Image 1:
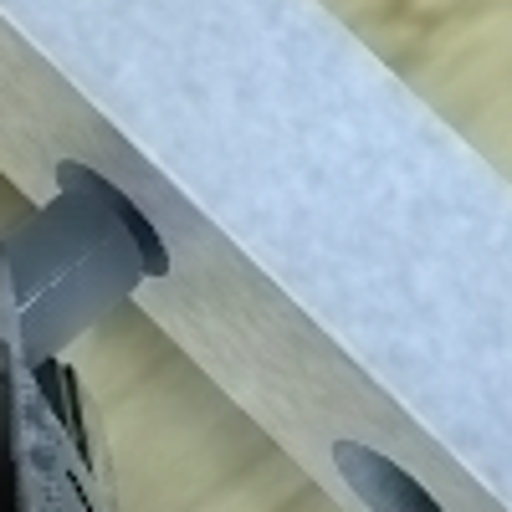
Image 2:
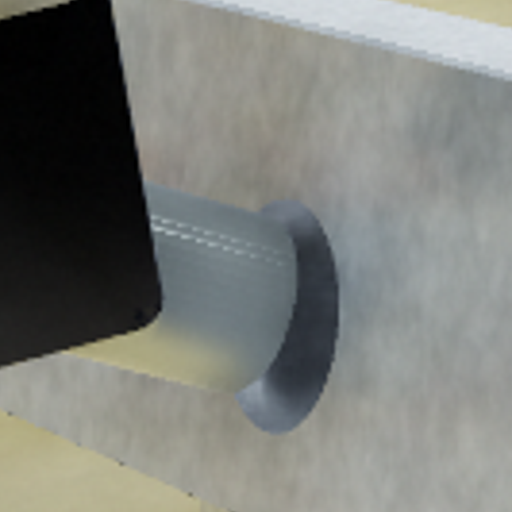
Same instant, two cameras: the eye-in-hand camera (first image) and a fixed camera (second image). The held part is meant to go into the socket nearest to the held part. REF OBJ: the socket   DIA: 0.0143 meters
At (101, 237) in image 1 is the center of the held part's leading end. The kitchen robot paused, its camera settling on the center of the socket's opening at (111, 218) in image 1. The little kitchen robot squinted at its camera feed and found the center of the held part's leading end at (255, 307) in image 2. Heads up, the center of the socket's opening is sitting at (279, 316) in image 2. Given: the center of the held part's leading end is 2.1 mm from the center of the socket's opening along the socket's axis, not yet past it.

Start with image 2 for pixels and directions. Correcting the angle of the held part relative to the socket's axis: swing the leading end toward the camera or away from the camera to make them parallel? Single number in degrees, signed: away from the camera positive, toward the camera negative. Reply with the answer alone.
3

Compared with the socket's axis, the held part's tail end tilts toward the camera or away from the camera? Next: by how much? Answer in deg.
away, 3°

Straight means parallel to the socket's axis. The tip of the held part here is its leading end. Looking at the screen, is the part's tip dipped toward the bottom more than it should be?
Yes

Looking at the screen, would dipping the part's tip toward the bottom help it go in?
No

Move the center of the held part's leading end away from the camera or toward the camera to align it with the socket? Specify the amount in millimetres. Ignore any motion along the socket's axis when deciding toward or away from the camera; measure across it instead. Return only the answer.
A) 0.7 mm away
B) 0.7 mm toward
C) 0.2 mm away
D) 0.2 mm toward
A

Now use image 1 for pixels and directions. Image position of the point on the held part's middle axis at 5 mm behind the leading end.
(63, 268)

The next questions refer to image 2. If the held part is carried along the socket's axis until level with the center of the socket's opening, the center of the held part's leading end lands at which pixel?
(286, 309)

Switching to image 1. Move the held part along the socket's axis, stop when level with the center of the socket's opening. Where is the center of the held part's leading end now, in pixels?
(117, 222)
